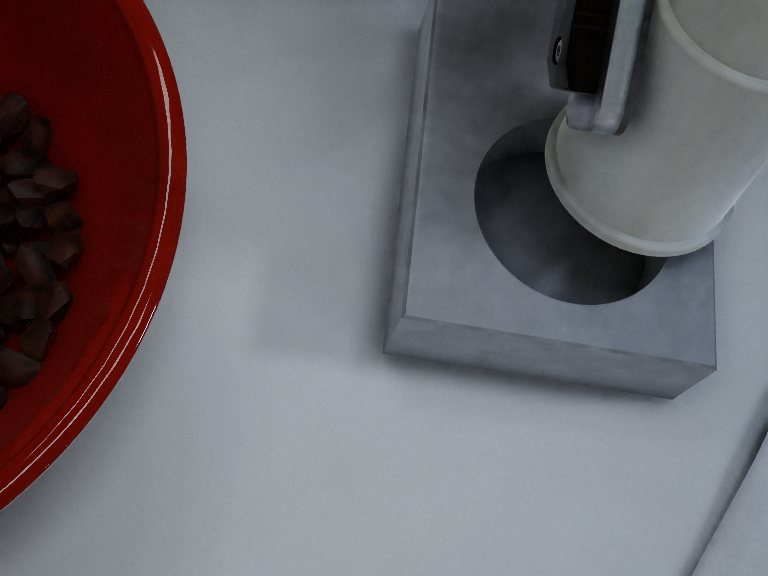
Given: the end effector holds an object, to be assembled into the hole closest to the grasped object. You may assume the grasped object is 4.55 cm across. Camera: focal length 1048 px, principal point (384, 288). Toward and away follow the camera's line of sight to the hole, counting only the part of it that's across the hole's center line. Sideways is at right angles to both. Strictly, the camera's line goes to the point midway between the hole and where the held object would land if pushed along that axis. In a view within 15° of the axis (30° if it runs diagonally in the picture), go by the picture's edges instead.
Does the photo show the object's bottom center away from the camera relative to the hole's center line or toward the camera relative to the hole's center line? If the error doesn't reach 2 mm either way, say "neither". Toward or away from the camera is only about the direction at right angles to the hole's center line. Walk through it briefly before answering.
Bottom at (638, 172), hole at (575, 207)
Gap along the axis ≈ 5.9 mm
Pushed straight in, it lands at (628, 184)
Its miss has a component of 50.6 px away from the camera
Scale that way ≈ 3.58 px/mm
Offset = 50.6 / 3.58 = 14.1 mm
So: away
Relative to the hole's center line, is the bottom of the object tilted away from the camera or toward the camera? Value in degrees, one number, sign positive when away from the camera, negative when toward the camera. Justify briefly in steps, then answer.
If it were straight, the object would be seen about 37° from end-on
It's seen about 43° from end-on
Its rear end leans 43 - 37 = 6° away from the camera, so its bottom points toward the camera
So: -6
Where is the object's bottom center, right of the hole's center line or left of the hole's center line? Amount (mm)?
6.4 mm right
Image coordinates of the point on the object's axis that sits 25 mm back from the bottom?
(685, 103)
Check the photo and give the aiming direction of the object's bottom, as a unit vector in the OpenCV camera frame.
[-0.19, 0.49, 0.85]
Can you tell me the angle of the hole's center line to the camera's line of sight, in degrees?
34
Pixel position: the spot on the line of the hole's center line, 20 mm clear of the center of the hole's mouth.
(607, 165)
